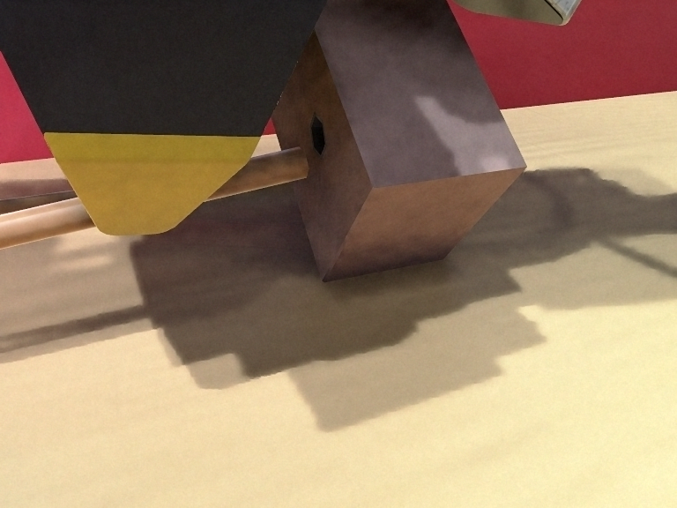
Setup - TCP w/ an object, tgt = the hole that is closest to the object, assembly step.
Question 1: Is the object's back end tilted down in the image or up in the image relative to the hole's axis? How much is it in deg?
Down, 6°
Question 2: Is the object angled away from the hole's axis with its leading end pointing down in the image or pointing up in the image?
Up
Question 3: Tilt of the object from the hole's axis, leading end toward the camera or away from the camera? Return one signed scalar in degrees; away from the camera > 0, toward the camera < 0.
+2
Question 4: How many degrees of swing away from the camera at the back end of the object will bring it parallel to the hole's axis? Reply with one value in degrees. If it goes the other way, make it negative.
+2
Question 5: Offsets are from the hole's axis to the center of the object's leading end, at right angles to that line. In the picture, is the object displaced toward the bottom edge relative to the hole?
Yes
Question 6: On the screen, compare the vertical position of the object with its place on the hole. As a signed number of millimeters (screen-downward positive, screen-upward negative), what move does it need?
-6 mm
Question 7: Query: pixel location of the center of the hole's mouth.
(318, 135)
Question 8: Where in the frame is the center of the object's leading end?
(302, 162)
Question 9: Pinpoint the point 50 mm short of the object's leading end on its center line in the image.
(91, 211)
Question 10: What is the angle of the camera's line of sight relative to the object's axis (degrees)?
71°
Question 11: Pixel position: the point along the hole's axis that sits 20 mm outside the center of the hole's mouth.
(238, 144)
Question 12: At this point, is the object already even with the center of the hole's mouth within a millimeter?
No
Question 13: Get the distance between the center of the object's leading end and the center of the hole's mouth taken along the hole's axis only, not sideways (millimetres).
5 mm
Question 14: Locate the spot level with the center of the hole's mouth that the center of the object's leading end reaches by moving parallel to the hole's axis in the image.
(321, 160)
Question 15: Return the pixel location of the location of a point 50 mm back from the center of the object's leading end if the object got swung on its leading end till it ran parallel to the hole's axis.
(86, 188)
